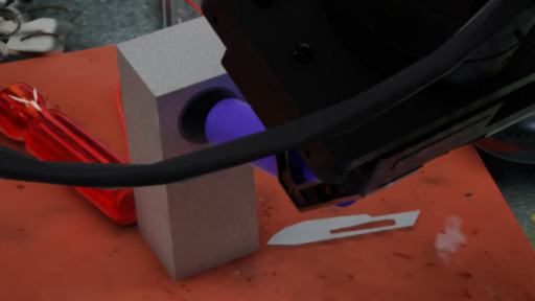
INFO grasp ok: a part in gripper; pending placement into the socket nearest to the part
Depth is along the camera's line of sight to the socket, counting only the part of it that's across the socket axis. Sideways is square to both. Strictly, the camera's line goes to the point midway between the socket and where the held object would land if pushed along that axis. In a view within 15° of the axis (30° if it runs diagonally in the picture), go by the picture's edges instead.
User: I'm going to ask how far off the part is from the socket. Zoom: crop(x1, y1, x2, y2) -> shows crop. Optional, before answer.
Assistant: crop(150, 50, 310, 210)
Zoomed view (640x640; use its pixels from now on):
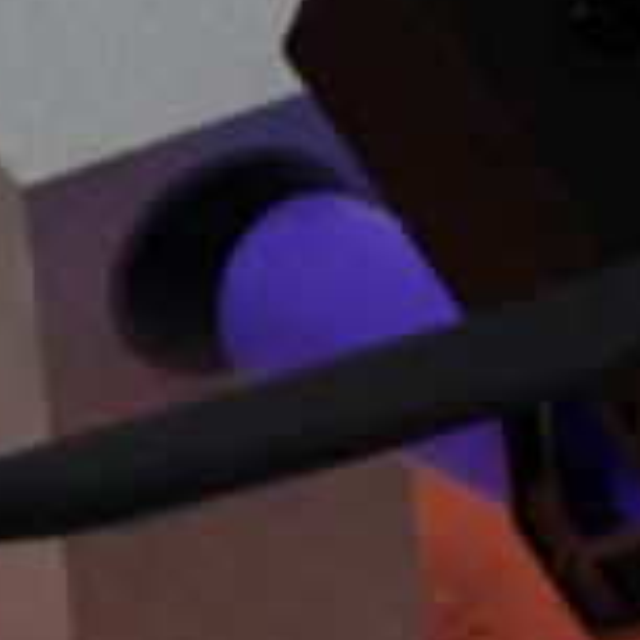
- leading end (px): (300, 291)
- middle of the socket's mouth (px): (232, 262)
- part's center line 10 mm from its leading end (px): (367, 323)
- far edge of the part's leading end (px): (356, 355)
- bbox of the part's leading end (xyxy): [212, 189, 386, 393]
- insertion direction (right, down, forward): [-0.45, -0.55, 0.70]
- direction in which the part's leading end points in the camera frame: [-0.58, -0.28, 0.77]
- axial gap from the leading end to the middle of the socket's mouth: 0.003 m
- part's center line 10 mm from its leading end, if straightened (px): (352, 356)
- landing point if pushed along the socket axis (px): (286, 274)
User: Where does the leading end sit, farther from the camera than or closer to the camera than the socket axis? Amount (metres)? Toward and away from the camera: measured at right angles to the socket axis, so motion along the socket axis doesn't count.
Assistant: 0.005 m farther
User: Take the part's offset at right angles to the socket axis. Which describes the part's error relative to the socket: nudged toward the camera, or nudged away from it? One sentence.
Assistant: It's nudged away from the camera.
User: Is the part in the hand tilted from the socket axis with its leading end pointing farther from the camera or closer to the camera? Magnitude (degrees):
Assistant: 9° farther
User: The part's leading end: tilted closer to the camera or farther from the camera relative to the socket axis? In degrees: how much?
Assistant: 9° farther
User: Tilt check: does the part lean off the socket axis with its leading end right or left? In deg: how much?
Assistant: 16° left
